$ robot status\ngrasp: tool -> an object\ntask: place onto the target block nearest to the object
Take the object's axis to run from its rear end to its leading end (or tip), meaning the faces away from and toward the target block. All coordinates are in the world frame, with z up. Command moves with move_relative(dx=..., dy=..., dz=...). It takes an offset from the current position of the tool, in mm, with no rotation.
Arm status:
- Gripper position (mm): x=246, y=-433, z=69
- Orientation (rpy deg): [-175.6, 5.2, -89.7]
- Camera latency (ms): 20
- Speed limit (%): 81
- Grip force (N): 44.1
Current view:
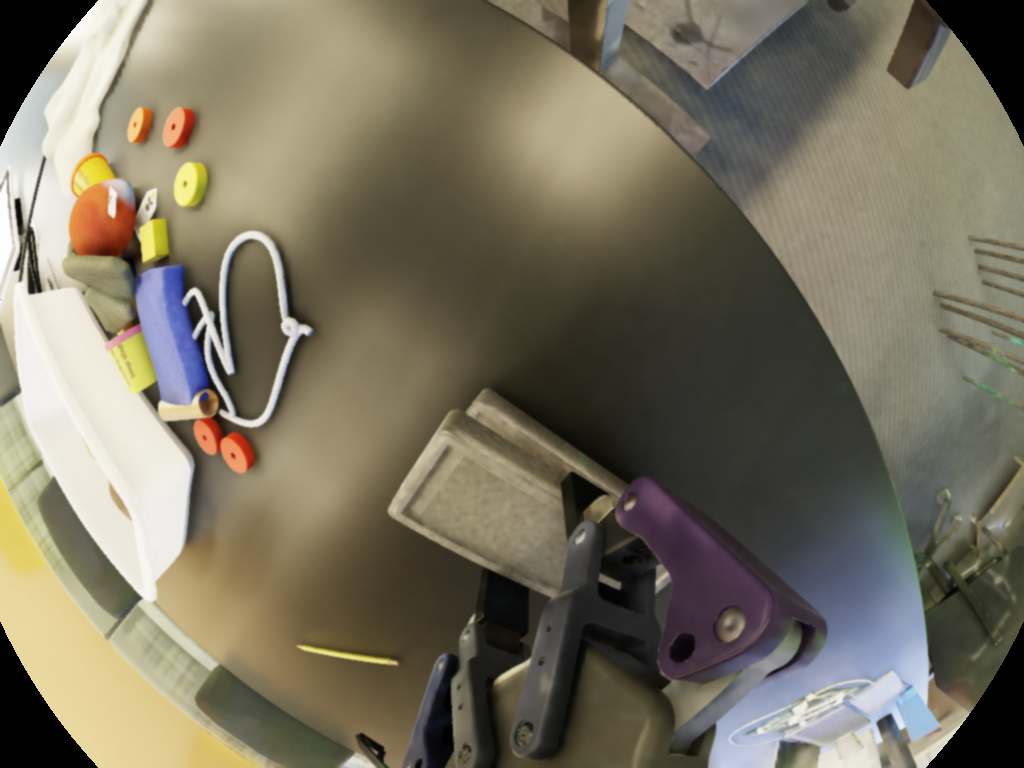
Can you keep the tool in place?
move_relative(dx=0, dy=0, dz=0)

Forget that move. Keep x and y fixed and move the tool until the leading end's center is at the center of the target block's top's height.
move_relative(dx=0, dy=0, dz=-25)
